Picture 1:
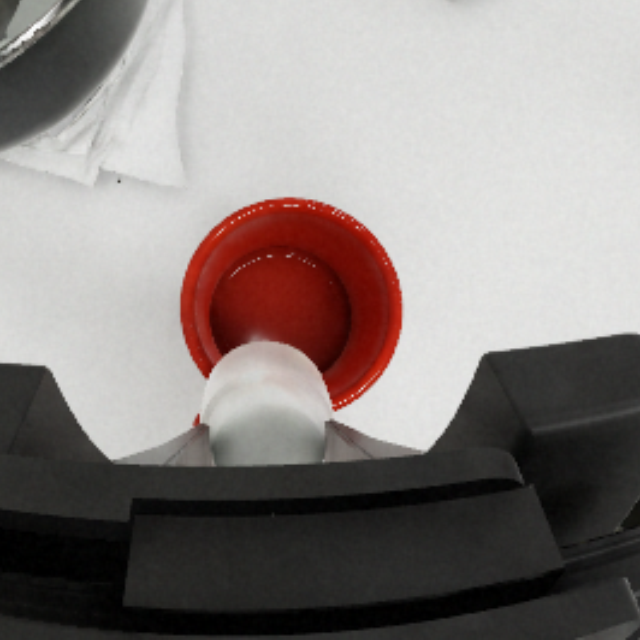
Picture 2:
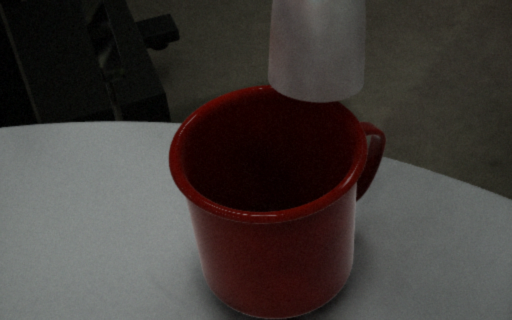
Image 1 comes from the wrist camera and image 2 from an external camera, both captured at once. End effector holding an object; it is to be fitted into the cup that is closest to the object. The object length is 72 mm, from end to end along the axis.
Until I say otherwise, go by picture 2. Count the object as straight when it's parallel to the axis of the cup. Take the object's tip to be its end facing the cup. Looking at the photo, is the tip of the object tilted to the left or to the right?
To the left.
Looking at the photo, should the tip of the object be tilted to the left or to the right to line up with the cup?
To the right.
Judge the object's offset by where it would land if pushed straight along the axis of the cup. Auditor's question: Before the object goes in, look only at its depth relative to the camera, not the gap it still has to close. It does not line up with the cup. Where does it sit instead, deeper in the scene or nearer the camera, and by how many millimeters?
Deeper in the scene, 29 mm
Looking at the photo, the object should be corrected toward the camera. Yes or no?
Yes
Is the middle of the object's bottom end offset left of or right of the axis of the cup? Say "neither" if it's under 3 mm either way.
Right
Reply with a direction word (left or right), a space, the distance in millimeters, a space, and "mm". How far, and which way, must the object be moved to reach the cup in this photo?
left 25 mm
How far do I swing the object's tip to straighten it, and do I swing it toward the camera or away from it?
11°, away from the camera
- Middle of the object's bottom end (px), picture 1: [265, 398]
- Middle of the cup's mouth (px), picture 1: [294, 306]
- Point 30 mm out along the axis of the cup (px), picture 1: [302, 301]
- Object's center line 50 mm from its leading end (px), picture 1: [268, 448]
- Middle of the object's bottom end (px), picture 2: [315, 80]
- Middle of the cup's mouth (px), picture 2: [266, 145]
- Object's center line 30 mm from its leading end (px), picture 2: [319, 21]
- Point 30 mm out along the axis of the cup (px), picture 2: [261, 94]
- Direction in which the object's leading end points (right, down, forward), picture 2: [-0.02, 0.85, 0.53]
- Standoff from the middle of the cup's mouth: 13 mm
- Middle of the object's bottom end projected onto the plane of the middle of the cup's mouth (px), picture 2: [316, 102]
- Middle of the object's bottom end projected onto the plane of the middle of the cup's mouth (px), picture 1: [263, 395]
